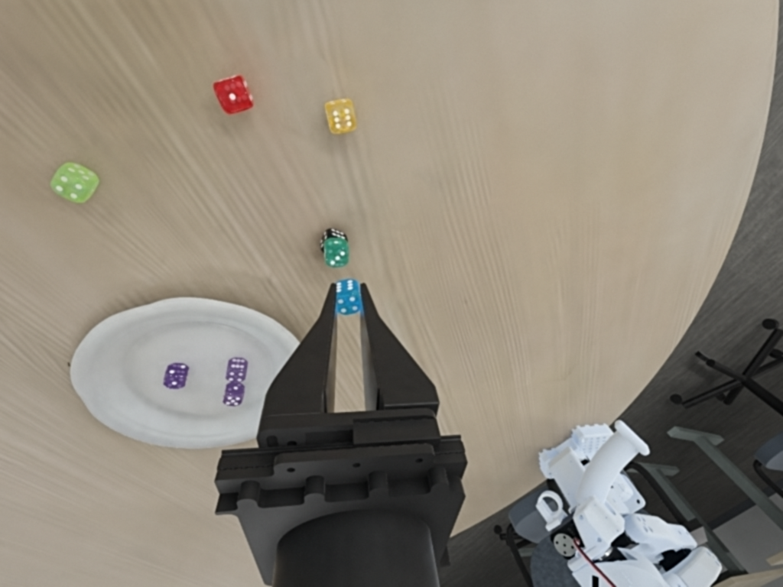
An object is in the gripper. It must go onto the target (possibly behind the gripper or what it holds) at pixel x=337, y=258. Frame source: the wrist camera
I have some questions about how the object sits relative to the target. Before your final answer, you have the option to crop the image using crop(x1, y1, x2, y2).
crop(270, 220, 370, 320)
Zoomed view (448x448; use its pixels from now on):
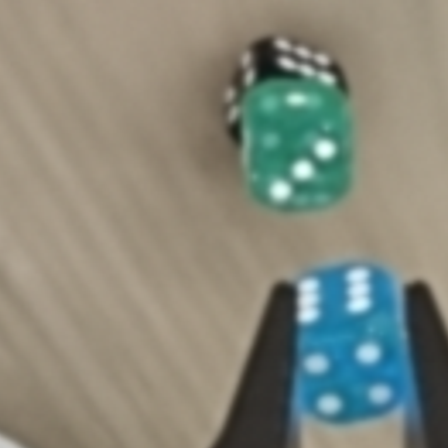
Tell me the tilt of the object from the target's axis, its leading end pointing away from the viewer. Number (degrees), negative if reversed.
+1
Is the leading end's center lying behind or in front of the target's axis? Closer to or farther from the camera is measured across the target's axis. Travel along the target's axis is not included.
Behind
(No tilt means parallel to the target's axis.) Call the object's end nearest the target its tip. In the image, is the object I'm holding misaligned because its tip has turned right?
Yes
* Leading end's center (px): [346, 309]
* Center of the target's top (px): [302, 170]
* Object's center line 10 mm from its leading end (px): [348, 358]
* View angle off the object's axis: 35°
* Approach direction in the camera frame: [-0.23, -0.57, 0.79]
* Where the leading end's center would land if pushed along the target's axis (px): [317, 184]
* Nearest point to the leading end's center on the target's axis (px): [329, 294]
